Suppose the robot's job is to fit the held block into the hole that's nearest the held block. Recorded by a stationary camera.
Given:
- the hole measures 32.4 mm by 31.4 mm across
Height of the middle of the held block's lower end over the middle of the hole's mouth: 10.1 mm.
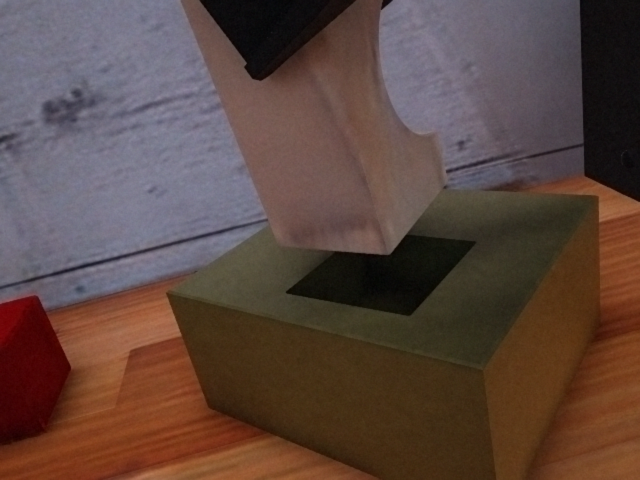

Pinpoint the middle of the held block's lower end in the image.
[364, 215]

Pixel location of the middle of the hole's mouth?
[381, 267]

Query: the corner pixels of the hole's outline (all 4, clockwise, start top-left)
[284, 292], [362, 230], [477, 241], [408, 317]

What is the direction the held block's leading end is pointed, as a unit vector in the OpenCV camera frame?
[0.30, 0.82, 0.48]

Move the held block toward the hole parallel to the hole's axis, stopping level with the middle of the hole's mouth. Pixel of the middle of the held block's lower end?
[371, 253]

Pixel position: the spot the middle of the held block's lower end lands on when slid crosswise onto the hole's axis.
[374, 226]

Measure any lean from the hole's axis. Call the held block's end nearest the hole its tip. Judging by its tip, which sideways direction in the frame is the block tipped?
Right

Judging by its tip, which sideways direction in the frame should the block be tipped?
Left

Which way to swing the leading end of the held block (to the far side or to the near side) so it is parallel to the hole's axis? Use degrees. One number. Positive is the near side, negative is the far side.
6

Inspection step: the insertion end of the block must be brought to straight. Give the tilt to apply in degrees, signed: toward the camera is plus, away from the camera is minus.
6°

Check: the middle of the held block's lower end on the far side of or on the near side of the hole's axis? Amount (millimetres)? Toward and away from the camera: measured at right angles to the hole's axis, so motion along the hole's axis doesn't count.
7.5 mm to the far side

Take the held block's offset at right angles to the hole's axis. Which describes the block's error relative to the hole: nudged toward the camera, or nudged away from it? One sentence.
It's nudged away from the camera.
